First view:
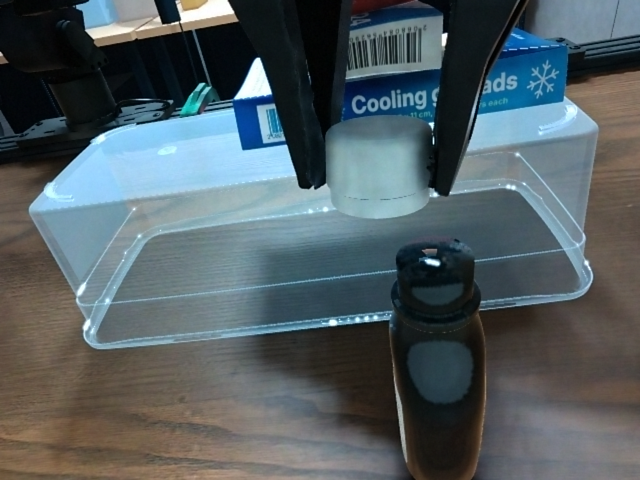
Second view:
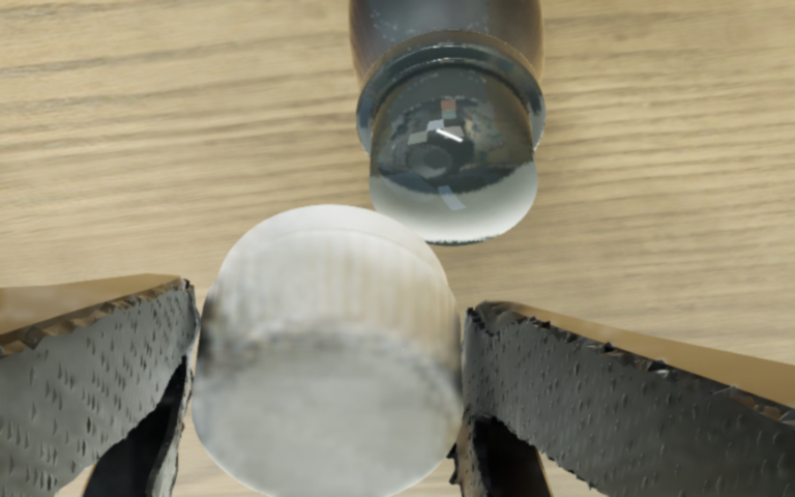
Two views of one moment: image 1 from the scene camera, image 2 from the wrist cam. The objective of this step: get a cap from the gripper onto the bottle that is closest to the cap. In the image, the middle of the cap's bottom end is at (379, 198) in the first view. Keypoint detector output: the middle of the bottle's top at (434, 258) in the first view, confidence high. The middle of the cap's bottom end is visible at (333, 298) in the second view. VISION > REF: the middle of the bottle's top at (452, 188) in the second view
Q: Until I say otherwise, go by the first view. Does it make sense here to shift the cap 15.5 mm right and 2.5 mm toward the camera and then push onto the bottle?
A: Not yet. Tilt the cap's back end 3° left and 9° toward the camera, pivoting on its leading end. Then make that move, and push it straight on.

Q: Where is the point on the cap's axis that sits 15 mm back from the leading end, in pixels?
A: (378, 148)

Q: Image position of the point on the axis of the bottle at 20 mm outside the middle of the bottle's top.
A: (433, 204)

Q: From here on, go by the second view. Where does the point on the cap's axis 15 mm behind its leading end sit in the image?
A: (329, 384)

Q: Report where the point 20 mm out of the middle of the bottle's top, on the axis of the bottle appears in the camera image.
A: (457, 294)

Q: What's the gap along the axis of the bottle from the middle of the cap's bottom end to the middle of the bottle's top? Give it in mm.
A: 22.0 mm

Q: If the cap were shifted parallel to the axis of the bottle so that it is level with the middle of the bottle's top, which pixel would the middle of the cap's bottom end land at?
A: (343, 180)

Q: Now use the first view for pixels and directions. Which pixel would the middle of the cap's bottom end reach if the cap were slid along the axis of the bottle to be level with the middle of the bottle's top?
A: (385, 255)
